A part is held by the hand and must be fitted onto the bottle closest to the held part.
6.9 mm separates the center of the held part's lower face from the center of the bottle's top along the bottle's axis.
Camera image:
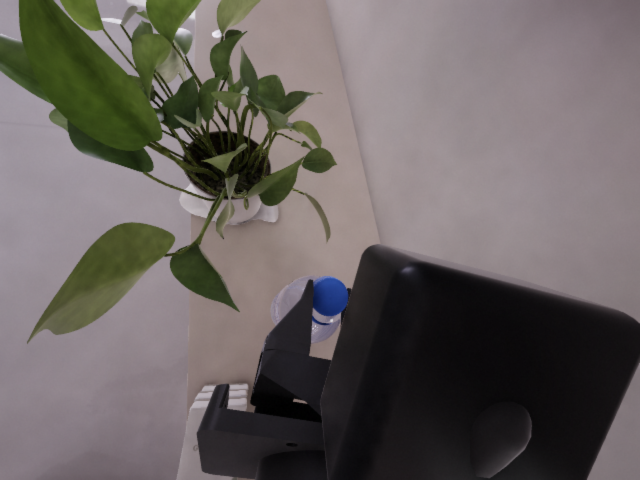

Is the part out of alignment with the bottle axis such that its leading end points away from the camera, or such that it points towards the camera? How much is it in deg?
away, 10°
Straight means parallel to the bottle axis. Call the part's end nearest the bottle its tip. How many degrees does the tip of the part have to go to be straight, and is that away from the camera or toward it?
10°, toward the camera
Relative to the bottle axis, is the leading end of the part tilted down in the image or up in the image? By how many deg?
up, 10°
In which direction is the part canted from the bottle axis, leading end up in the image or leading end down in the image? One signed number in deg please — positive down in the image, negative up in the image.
-10
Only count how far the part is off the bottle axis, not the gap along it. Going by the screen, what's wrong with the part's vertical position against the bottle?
It's high
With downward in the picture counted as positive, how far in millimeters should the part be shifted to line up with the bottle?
+9.4 mm
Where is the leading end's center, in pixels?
(326, 294)
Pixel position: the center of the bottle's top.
(328, 306)
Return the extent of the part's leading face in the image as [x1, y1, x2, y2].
[308, 275, 344, 313]
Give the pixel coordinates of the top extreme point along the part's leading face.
(324, 276)
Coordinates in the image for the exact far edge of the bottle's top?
(343, 304)
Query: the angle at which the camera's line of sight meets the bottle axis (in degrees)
19°
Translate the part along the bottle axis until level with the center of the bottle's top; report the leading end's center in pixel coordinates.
(324, 295)
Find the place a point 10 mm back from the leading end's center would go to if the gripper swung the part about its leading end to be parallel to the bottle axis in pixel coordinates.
(331, 293)
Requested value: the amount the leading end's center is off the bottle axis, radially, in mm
9.7 mm
